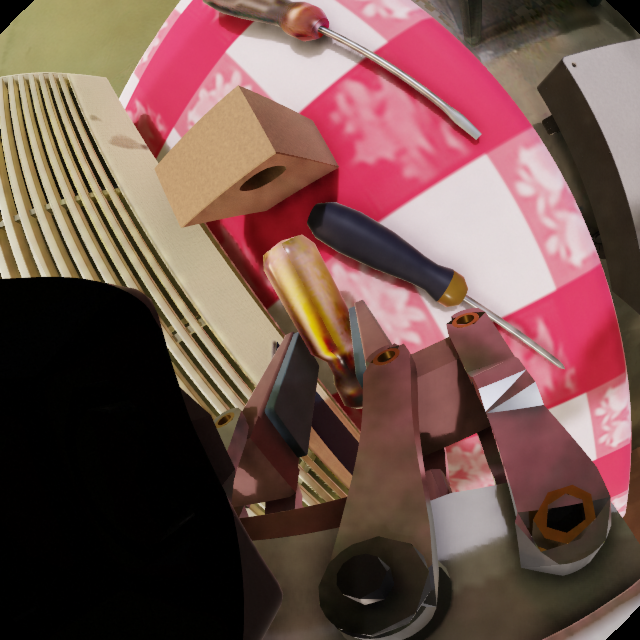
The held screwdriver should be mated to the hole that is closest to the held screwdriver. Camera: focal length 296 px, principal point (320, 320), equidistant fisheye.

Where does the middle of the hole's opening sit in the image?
(263, 178)
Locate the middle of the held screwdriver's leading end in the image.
(280, 241)
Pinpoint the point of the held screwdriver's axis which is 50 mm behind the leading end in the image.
(335, 341)
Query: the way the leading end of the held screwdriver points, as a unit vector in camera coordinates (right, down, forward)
[-0.47, -0.86, -0.20]
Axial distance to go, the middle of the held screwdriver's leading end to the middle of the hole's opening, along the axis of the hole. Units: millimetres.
33.5 mm
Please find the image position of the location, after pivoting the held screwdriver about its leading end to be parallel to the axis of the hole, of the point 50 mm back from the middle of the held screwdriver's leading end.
(333, 342)
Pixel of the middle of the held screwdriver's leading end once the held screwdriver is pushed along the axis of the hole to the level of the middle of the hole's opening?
(246, 174)
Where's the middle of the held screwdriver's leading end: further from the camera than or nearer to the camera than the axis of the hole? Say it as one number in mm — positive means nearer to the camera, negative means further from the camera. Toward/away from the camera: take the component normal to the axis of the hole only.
17.8
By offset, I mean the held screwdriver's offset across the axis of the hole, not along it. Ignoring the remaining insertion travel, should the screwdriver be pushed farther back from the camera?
Yes.
